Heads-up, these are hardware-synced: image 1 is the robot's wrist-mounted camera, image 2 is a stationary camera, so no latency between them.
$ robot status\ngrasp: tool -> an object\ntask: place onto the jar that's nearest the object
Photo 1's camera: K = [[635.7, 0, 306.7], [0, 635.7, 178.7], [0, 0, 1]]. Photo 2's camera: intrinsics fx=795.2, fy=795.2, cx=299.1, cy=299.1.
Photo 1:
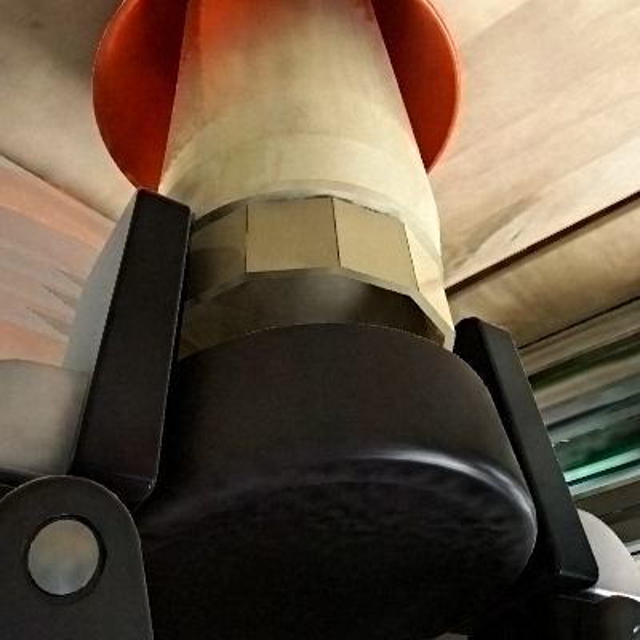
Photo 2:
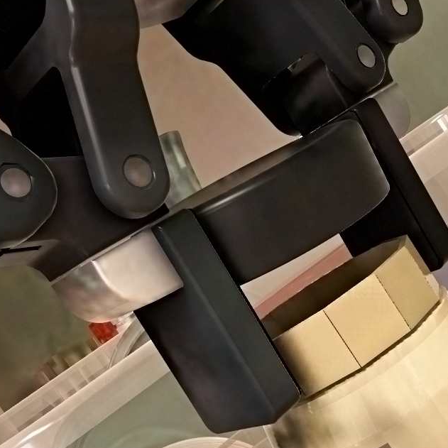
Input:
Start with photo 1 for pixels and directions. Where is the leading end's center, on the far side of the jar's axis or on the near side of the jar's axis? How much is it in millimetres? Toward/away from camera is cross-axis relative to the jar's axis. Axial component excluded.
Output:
0 mm

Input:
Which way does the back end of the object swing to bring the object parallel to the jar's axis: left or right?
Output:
Left

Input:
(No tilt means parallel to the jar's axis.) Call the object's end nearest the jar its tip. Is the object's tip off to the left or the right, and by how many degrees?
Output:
The left, 3°

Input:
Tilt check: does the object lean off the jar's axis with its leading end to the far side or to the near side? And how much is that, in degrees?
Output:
Far side, 7°

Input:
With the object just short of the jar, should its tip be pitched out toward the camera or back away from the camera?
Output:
Out toward the camera

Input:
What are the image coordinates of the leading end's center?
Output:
(303, 454)

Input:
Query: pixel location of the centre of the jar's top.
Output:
(302, 368)

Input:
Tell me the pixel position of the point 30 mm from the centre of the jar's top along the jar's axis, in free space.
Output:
(314, 622)

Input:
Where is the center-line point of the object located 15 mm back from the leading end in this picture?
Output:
(316, 584)

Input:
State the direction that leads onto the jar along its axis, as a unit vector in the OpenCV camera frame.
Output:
[-0.05, -0.66, 0.75]

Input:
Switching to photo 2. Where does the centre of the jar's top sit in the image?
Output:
(313, 295)

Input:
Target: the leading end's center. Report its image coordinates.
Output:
(277, 245)

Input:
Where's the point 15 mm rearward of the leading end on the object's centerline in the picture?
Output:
(240, 176)

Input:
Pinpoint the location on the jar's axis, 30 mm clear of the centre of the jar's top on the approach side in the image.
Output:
(226, 165)

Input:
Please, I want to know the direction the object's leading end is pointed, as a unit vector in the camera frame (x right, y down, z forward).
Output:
[0.47, 0.86, 0.21]

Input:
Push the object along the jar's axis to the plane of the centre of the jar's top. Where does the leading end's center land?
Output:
(311, 296)

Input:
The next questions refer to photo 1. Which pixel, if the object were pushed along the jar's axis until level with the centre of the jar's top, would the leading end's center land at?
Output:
(299, 370)

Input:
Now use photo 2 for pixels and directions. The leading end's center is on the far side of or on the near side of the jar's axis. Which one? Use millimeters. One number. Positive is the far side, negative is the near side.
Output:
0
